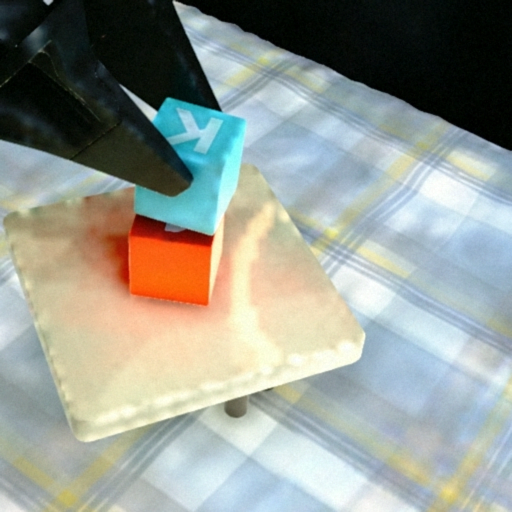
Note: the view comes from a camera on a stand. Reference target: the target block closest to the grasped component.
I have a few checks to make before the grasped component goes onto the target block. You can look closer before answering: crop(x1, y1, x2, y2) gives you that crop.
crop(100, 60, 320, 280)
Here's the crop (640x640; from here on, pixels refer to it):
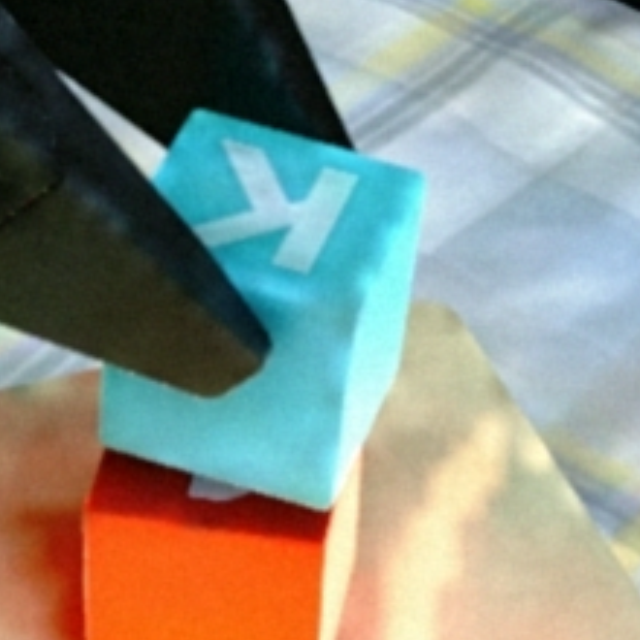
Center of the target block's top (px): [227, 445]
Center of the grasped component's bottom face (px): [251, 405]
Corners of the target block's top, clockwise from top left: [134, 351], [366, 385], [326, 546], [79, 509]
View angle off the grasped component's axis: 48°
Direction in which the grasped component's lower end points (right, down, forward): [-0.13, 0.70, 0.70]
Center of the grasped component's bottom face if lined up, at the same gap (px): [227, 421]
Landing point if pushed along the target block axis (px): [250, 430]
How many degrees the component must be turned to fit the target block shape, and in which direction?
8° counterclockwise
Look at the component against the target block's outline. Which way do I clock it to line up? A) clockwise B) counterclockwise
B
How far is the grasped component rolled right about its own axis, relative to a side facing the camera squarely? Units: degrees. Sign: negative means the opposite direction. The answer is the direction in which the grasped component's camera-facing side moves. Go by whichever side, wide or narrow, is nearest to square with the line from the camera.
-15
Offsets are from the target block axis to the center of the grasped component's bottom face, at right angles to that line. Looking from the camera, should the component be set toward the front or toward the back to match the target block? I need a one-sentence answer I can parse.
It should be set toward the front.
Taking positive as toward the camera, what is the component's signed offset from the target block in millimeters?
-3 mm
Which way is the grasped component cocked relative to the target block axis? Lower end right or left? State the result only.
Left
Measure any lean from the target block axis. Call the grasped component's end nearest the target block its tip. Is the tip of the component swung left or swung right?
It's swung left.
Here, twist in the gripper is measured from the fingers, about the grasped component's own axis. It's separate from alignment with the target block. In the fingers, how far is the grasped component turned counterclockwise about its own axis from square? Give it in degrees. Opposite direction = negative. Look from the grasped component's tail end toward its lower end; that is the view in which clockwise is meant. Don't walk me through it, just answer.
2
